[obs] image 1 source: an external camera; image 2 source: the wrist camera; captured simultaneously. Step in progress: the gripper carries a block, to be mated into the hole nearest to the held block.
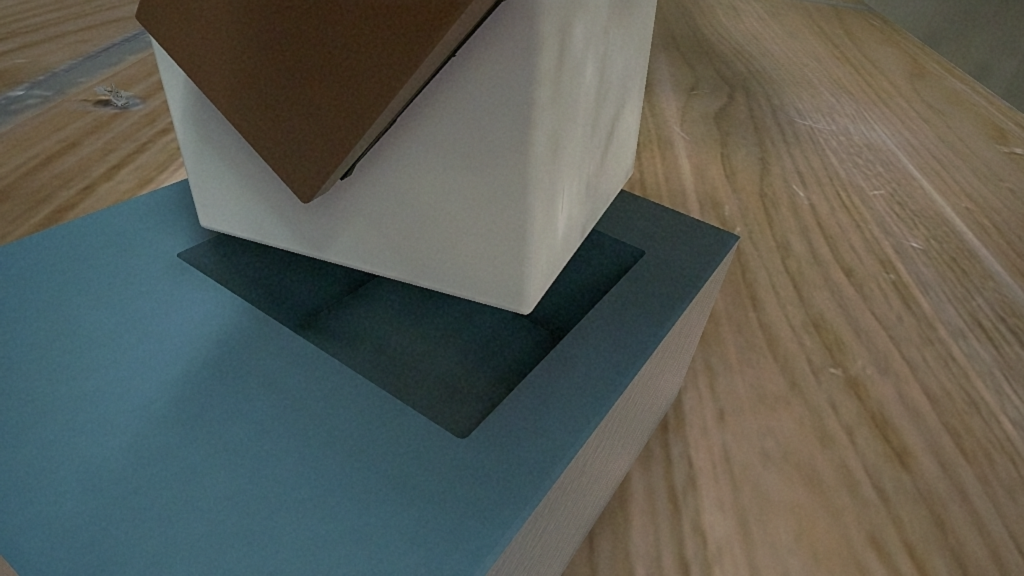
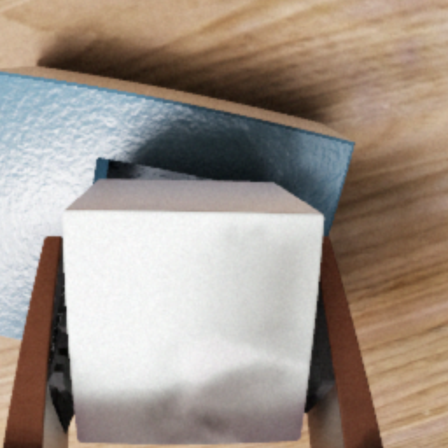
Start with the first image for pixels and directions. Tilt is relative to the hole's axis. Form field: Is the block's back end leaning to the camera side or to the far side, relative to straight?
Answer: The back end leans 6° to the far side.
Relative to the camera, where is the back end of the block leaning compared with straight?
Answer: Away from the camera
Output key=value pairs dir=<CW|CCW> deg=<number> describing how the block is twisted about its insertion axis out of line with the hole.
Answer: dir=CCW deg=10
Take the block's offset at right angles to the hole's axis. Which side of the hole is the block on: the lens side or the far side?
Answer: the far side
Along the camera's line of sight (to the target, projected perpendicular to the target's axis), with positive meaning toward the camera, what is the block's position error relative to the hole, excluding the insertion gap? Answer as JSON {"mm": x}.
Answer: {"mm": -4.8}
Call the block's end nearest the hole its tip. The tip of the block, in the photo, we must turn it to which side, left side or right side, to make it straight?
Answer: left
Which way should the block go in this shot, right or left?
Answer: It should go left.
